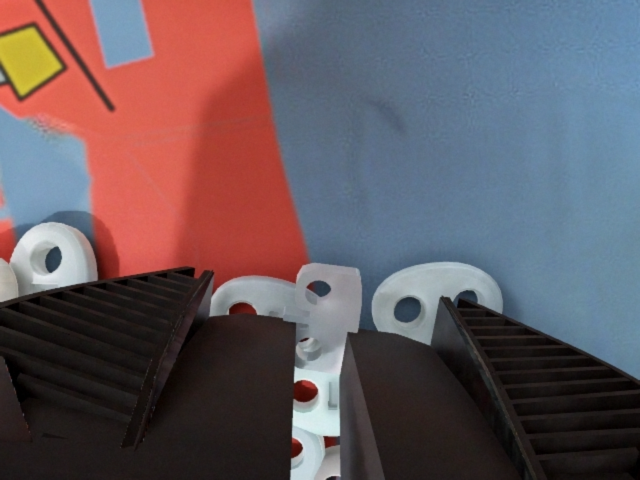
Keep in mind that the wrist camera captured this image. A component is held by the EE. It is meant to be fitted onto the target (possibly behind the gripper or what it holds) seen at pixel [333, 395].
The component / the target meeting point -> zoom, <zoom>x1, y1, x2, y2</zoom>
<zoom>110, 100, 490, 480</zoom>
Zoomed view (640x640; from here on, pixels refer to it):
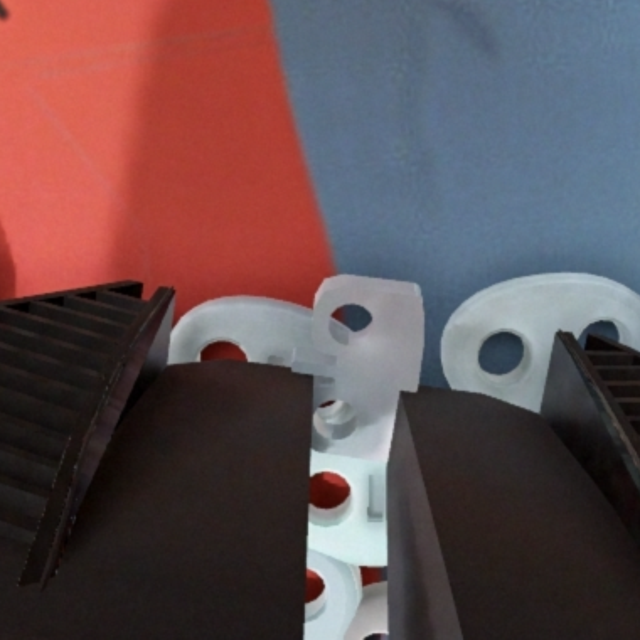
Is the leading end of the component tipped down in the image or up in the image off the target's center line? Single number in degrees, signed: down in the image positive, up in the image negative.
-15
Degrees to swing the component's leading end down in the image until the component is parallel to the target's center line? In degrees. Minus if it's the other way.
15
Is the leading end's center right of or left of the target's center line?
left
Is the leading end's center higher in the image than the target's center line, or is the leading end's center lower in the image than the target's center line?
higher
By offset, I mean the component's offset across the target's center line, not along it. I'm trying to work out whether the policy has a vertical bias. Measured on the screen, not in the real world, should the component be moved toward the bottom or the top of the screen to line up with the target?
Bottom
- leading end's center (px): (355, 360)
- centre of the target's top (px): (375, 497)
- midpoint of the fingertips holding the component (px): (350, 421)
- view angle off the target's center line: 17 degrees
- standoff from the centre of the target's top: 4.6 mm
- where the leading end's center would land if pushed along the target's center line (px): (354, 352)
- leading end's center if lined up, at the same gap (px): (377, 511)
